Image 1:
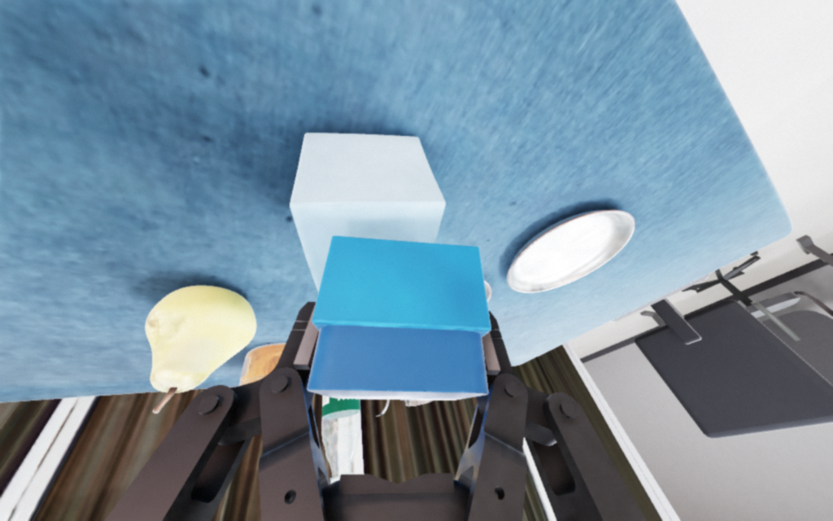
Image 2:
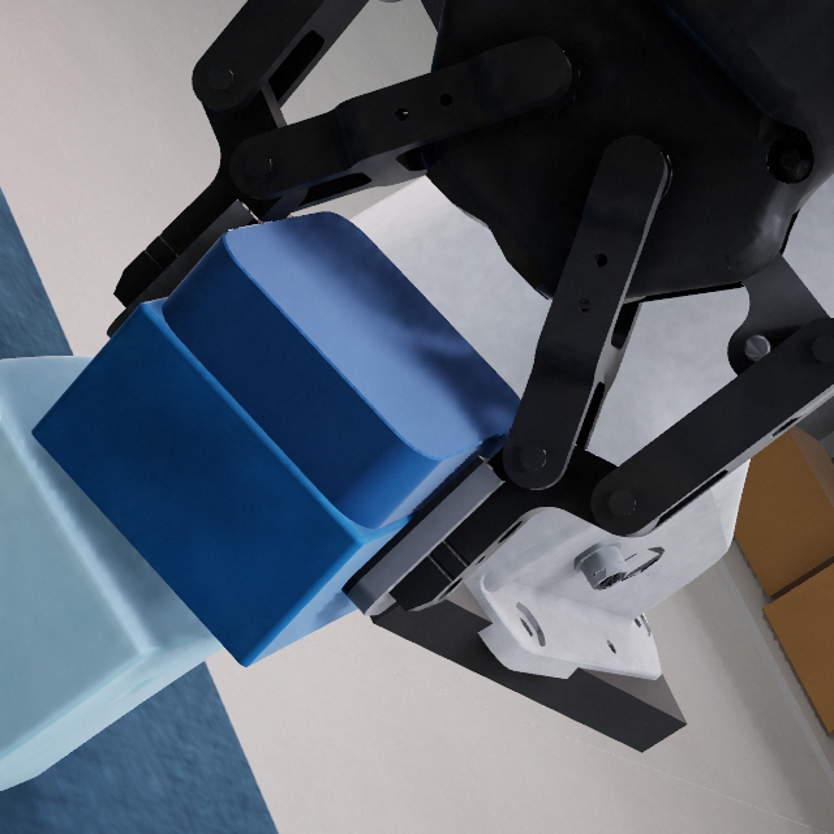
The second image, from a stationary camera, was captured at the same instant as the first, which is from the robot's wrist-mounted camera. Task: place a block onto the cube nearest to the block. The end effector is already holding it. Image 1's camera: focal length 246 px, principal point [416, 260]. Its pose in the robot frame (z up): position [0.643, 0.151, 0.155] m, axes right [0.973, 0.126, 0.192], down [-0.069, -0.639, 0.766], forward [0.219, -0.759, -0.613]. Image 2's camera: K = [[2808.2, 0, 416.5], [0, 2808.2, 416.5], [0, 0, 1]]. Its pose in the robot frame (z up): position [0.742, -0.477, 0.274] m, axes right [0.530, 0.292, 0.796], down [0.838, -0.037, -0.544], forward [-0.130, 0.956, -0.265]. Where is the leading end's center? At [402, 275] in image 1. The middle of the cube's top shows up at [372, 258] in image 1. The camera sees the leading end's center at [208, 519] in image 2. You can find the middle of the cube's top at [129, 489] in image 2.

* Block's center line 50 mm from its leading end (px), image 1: [398, 381]
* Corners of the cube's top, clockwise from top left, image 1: [288, 207], [445, 204], [423, 287], [318, 298]
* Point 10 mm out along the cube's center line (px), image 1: [374, 273]
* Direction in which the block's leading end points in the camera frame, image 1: [0.01, -0.85, 0.53]
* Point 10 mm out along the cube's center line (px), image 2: [168, 462]
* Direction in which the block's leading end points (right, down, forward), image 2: [-0.63, 0.68, 0.37]
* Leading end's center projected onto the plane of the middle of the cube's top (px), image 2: [163, 550]
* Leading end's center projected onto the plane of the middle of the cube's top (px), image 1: [399, 258]
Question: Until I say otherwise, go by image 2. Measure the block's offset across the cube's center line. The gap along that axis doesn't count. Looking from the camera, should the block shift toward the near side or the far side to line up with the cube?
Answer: Far side
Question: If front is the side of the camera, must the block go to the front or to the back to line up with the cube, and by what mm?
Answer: To the back, 5 mm.
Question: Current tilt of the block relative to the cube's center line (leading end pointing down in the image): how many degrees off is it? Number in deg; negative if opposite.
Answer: 11.9
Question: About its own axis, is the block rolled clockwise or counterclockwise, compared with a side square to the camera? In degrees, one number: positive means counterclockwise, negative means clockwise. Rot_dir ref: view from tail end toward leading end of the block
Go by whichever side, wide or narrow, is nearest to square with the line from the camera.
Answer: -12.1
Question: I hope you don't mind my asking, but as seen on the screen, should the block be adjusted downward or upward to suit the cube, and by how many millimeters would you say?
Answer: Upward, 14 mm
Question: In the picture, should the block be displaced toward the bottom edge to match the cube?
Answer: No
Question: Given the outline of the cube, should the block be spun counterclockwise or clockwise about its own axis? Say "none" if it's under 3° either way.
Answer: none
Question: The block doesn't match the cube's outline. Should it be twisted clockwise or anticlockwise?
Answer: clockwise
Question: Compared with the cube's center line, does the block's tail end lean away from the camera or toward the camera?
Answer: Toward
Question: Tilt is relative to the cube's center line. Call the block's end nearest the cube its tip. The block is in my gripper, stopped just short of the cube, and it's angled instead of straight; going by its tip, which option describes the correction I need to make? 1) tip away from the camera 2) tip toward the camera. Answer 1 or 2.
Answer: 2
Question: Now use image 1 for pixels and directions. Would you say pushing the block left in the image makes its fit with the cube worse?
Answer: No
